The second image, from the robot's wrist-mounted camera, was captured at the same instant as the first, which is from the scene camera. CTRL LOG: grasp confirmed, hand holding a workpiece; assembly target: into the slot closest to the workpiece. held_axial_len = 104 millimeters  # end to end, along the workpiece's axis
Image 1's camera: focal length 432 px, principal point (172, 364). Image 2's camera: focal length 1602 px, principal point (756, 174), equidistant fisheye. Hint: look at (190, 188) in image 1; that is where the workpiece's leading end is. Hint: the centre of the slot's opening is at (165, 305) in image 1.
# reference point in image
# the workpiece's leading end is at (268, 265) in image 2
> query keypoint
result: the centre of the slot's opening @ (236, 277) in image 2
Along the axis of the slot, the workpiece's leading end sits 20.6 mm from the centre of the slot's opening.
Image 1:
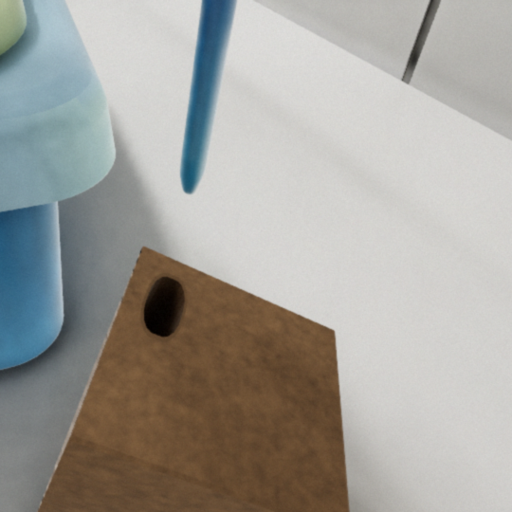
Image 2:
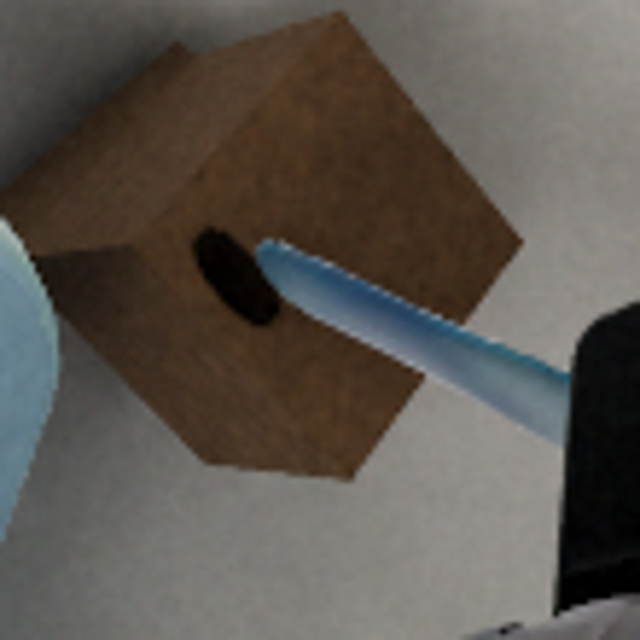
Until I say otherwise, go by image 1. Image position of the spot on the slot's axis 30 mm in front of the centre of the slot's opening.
(240, 164)

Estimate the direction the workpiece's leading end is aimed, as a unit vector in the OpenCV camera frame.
[-0.10, 0.54, 0.84]

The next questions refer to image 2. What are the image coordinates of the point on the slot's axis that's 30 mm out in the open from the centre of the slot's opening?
(359, 268)

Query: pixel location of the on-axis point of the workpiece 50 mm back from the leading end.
(484, 372)

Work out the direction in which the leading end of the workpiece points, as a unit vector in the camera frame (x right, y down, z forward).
[-0.66, -0.15, 0.74]

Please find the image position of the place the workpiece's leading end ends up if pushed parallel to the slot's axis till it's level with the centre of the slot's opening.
(190, 272)

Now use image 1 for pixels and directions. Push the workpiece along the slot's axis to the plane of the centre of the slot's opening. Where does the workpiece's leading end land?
(149, 277)

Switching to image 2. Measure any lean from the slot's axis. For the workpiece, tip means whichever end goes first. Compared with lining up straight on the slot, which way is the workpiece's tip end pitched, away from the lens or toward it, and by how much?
Away from the lens, 7°

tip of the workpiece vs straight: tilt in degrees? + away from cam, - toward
+7°

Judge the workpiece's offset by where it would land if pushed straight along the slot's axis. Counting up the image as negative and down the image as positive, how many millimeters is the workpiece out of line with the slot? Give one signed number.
-1 mm

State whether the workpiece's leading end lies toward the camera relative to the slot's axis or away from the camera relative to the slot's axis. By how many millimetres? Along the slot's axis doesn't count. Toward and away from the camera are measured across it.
toward, 7 mm

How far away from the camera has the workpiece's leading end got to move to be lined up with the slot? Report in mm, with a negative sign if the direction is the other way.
+7

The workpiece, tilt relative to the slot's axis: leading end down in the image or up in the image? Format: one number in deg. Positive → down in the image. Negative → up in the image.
-14

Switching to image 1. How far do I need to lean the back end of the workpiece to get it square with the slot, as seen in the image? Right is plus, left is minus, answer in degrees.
13°

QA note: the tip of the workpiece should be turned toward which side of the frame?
Left
